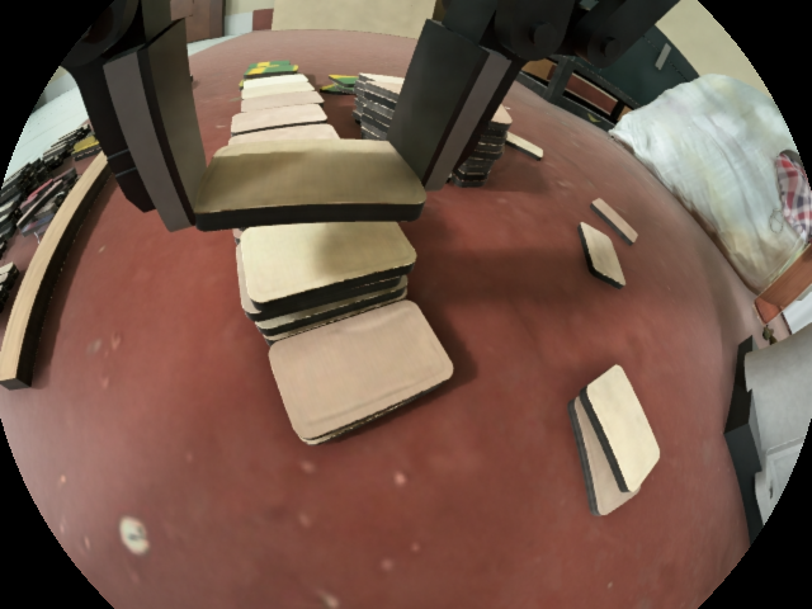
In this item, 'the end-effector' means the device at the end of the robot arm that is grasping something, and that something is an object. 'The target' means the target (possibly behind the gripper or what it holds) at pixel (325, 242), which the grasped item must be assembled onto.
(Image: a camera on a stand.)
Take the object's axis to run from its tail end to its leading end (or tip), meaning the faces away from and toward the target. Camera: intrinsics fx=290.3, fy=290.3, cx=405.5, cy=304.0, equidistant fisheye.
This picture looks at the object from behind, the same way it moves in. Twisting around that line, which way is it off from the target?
Clockwise.
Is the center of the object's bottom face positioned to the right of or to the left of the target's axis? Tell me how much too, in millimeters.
4 mm left
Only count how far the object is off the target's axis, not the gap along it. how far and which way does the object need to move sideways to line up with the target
4 mm right
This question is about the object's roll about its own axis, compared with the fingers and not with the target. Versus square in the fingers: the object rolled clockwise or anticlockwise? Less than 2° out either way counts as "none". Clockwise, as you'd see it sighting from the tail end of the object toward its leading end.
clockwise
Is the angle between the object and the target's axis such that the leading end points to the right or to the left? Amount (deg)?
1° left
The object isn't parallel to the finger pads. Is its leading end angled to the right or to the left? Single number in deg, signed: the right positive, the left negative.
0
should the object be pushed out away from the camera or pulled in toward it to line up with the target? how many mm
pushed out away from the camera, 2 mm
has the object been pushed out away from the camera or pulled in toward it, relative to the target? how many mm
pulled in toward the camera, 2 mm
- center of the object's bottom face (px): (307, 183)
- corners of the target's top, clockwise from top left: (238, 229), (382, 200), (422, 261), (249, 306)
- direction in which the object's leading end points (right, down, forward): [-0.22, 0.56, 0.80]
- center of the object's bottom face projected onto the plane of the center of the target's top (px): (310, 249)
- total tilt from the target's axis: 1°
